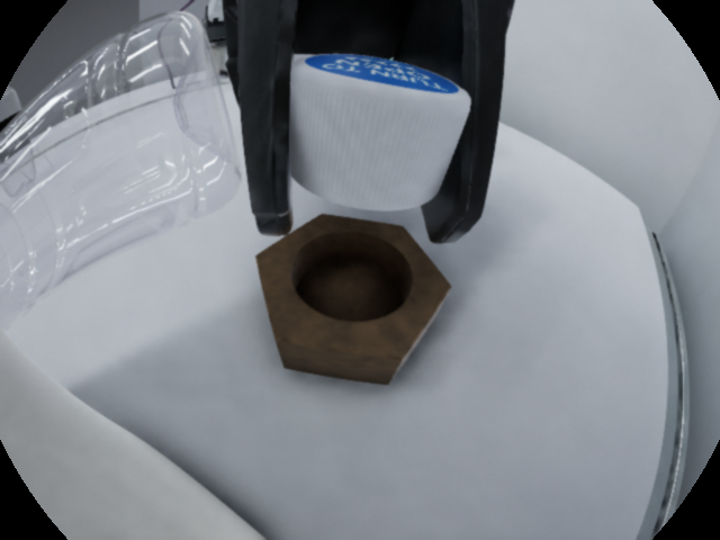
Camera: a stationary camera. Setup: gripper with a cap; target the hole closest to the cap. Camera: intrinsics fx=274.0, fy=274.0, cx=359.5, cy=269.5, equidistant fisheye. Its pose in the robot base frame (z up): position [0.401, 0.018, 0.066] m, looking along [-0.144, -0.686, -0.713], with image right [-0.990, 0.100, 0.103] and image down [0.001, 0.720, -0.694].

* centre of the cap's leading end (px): (365, 161)
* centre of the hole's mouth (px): (352, 269)
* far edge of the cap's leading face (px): (369, 131)
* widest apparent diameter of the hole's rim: 122 px
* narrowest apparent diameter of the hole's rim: 89 px
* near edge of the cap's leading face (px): (358, 209)
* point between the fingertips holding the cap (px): (385, 197)
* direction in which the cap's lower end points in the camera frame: [-0.15, 0.60, 0.78]
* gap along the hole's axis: 29.4 mm
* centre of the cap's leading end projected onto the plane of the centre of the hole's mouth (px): (352, 268)
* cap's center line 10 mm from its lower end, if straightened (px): (371, 111)
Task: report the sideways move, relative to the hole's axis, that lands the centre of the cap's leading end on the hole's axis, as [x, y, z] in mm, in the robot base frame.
[-0.1, 0.4, 0.0]
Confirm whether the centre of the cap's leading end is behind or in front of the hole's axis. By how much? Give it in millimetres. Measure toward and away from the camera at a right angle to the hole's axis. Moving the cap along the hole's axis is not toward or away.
0.4 mm behind
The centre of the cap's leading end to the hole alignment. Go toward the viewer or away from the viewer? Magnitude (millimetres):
0.4 mm toward
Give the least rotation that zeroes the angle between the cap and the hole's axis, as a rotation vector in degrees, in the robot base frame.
[7, 2, 0]
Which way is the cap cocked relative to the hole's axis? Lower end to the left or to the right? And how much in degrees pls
3.3° left
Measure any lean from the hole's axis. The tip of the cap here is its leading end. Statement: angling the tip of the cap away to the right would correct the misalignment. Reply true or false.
true
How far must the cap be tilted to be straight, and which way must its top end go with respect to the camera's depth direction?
6.4 degrees, top end away from the camera
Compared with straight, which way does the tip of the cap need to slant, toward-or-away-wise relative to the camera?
Toward the camera
